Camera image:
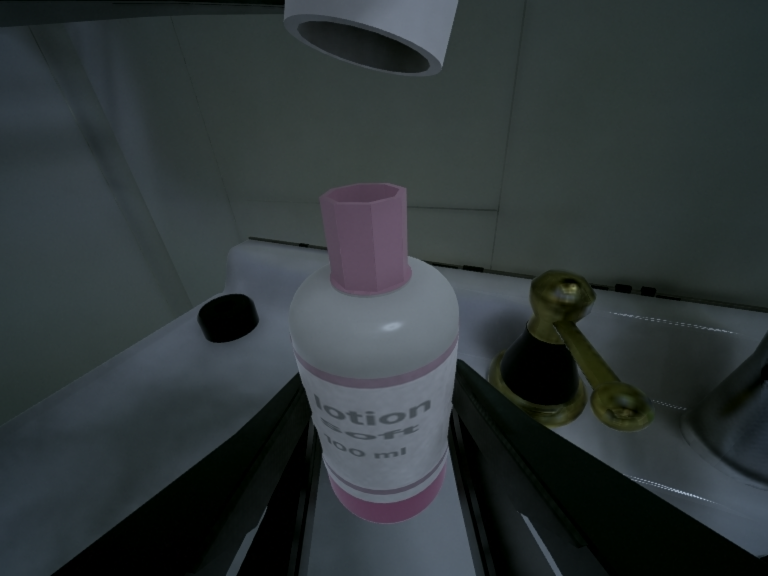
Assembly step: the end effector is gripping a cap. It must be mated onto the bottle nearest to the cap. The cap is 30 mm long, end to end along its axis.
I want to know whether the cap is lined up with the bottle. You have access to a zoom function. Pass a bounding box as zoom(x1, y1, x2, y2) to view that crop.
zoom(160, 0, 550, 390)
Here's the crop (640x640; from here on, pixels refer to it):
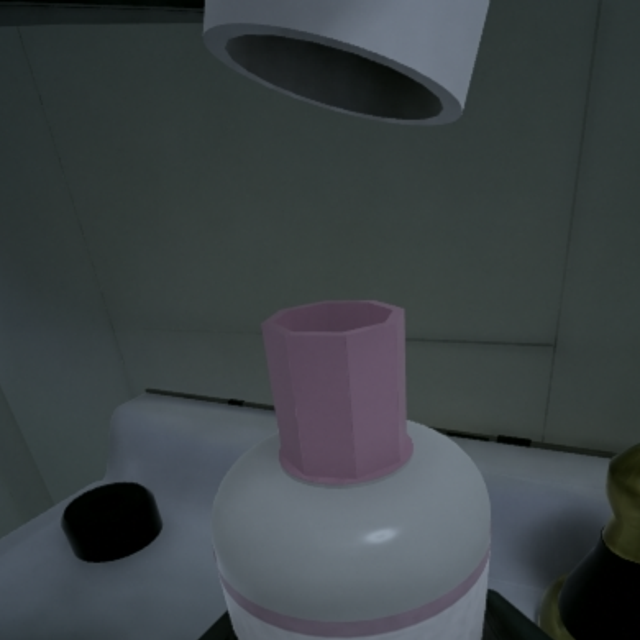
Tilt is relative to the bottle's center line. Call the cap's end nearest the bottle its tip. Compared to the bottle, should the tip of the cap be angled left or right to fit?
Right.
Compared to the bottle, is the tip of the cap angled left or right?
Left.
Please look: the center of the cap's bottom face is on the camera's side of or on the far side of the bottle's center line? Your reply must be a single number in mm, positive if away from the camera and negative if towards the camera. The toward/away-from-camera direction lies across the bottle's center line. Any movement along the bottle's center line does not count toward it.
-8.4
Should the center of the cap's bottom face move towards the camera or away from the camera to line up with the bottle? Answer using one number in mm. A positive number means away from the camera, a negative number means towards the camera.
8.4
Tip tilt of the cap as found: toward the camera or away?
As found, the tip is tilted 5.5° toward the camera.
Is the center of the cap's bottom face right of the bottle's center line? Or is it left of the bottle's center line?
right
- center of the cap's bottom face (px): (337, 83)
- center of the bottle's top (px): (332, 315)
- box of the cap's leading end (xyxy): [202, 23, 462, 125]
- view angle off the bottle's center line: 76.5°
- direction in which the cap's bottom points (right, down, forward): [-0.21, 0.89, 0.41]
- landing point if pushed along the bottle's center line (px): (355, 331)
